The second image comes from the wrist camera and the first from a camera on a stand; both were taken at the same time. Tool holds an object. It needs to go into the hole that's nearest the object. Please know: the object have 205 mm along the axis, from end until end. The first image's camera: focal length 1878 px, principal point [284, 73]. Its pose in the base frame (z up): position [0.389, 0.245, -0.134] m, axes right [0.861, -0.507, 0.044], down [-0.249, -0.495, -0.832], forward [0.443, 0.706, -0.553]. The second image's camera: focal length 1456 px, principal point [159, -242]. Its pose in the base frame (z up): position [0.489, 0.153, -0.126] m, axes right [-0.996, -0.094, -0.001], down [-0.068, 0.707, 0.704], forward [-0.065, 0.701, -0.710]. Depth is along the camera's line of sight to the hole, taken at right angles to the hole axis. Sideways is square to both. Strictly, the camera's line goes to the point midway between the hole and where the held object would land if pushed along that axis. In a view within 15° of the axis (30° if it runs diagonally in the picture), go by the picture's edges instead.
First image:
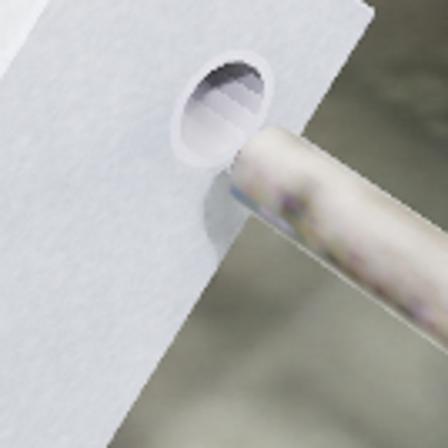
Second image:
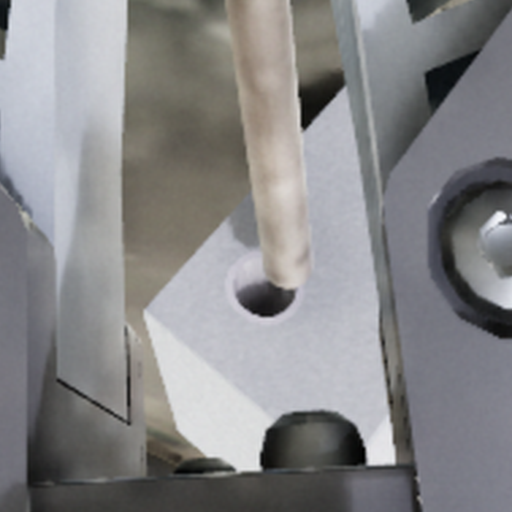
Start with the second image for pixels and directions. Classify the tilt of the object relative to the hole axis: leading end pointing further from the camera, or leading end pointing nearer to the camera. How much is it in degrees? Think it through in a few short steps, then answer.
If it were straight, the object would be seen about 26° from end-on
It's seen about 26° from end-on
Its tail end leans 26 - 26 = 0°
Final answer: 0°

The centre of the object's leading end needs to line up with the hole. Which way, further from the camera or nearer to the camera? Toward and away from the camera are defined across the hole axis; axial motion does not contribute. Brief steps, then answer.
The second image: leading end at [288, 267], hole at [264, 286]
The first image: leading end at [256, 161], hole at [222, 109]
Let g be the gap along the axis, d the offset away from the second image's camera, and s the offset to the right in the second image
s ≈ 3.9 mm
In the second image it looks 2.1 mm out along the axis: 0.43 g + 0.9 d - 0.02 s = 2.1
In the first image it looks 4.5 mm out along the axis: 0.79 g + 0.47 d - 0.39 s = 4.5
Solving: g = 8.6 mm, d = -1.7 mm
Final answer: further

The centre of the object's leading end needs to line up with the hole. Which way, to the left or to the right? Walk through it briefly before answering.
Leading end at [288, 267], hole at [264, 286]
Gap along the axis ≈ 8.5 mm
Pushed straight in, it lands at [292, 293]
Its miss has a component of 26.1 px to the right
Scale that way ≈ 6.76 px/mm
Offset = 26.1 / 6.76 = 3.9 mm
Final answer: left

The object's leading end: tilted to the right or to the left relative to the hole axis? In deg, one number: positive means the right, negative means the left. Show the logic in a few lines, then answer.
Leading end at [288, 267]
50 mm back along its center line: [260, 71]
If it were straight, that would be at [263, 73]
The difference has a component of 2.3 px to the left
At about 8.37 px/mm, that's 2.3 / 8.37 = 0.3 mm
Its tail end leans asin(0.3 / 50) = 0° that way
Final answer: 0
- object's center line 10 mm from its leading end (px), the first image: [344, 221]
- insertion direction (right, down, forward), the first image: [-0.68, -0.43, 0.59]
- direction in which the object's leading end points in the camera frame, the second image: [0.13, 0.71, 0.69]
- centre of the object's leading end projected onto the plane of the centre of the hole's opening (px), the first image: [187, 113]
